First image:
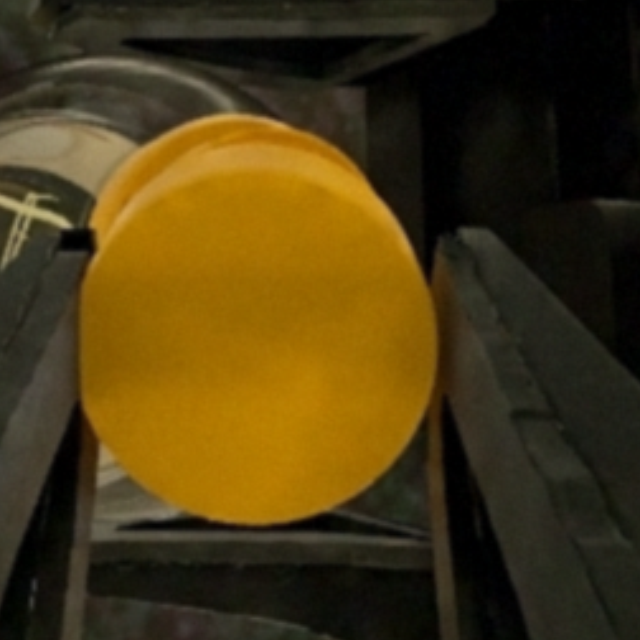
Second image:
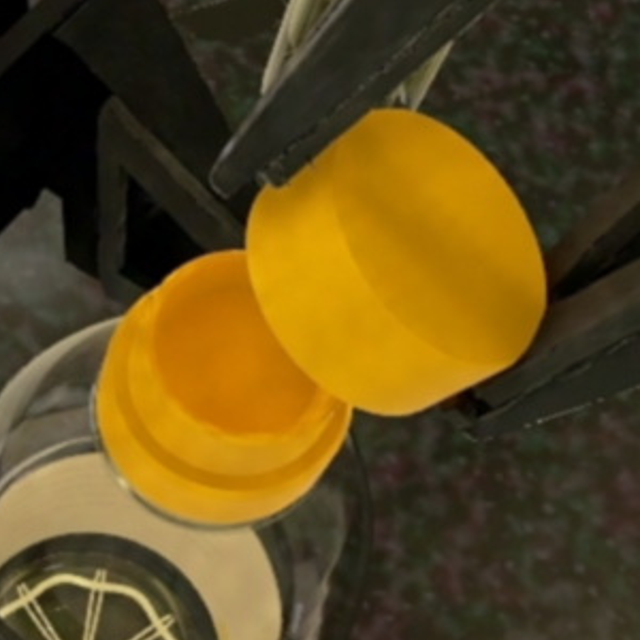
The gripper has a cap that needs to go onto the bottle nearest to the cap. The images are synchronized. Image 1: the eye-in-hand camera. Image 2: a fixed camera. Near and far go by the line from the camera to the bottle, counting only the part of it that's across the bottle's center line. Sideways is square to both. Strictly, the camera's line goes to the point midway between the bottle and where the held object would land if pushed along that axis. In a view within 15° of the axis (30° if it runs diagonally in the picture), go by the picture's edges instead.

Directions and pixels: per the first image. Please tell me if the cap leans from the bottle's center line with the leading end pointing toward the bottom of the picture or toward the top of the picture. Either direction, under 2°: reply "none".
up
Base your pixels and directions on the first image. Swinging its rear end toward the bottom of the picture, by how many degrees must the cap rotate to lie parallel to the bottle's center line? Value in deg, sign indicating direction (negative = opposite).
-13
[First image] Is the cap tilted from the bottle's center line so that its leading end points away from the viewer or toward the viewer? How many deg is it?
22° away
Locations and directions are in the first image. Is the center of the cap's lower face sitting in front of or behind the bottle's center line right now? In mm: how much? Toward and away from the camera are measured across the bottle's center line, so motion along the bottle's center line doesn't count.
7 mm in front
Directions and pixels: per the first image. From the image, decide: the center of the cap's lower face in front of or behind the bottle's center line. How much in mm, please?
7 mm in front
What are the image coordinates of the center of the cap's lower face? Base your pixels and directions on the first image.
[256, 307]
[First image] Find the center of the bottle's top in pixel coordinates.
[277, 247]
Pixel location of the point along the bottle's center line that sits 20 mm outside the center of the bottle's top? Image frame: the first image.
[357, 228]
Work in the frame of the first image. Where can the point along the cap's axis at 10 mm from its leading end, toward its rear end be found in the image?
[254, 341]
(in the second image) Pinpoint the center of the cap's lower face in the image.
[355, 287]
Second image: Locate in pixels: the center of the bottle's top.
[247, 342]
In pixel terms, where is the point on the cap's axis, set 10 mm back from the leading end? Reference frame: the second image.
[425, 243]
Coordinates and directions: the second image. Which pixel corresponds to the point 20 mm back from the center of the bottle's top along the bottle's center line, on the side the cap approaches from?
[288, 258]
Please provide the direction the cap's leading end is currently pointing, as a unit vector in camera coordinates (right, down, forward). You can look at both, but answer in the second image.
[-0.46, 0.35, 0.82]
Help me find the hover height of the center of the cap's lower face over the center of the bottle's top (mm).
12
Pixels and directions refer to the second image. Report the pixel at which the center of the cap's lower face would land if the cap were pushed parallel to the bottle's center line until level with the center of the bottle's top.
[324, 336]
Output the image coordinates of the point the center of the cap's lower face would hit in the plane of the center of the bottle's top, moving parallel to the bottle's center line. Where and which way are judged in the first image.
[216, 311]
